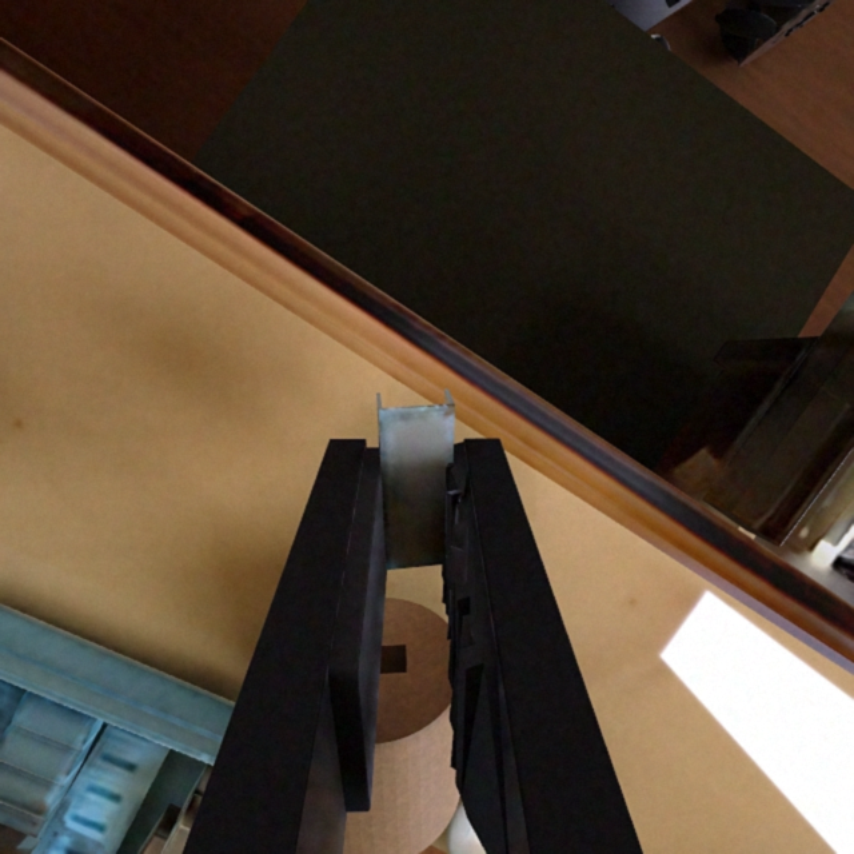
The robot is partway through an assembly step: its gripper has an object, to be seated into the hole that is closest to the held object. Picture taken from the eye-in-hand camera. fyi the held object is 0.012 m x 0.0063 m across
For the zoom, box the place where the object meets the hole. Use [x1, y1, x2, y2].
[260, 290, 710, 740]
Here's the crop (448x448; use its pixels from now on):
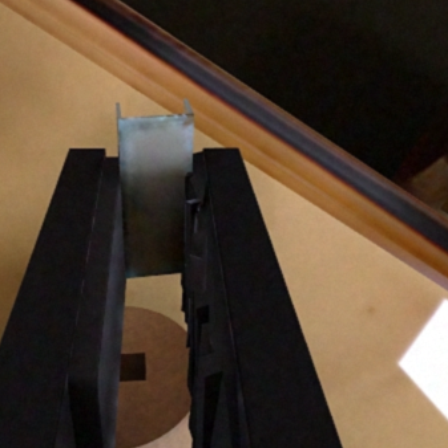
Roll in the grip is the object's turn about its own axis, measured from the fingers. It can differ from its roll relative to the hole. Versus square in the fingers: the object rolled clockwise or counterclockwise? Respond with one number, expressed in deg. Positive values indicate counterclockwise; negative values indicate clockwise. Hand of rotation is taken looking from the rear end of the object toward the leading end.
7
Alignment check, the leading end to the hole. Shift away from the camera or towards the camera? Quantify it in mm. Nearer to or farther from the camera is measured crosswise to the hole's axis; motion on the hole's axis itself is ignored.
towards, 1.6 mm
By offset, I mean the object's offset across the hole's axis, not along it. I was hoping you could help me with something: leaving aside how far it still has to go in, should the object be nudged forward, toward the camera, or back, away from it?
forward
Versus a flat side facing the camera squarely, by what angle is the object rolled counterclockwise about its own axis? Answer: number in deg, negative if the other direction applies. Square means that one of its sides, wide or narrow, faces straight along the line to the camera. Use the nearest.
7
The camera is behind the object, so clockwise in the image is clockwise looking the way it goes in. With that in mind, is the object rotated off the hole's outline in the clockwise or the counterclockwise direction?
It's rotated off in the counterclockwise direction.
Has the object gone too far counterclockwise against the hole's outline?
Yes
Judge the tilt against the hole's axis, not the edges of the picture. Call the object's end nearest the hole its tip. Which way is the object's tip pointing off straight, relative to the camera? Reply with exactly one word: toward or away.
away
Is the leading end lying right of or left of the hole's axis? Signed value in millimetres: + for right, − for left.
8.9
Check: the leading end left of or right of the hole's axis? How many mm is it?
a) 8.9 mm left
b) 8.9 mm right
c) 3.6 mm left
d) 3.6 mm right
b
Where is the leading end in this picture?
(155, 264)
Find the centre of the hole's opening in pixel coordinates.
(114, 367)
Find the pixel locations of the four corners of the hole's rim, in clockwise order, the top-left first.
(85, 356), (145, 352), (146, 380), (82, 383)
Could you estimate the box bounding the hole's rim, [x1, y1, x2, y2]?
[82, 352, 146, 383]
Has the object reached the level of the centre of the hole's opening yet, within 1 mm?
no
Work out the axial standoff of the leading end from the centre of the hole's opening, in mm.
24.6 mm
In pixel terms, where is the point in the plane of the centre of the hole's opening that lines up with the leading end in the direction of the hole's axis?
(157, 358)
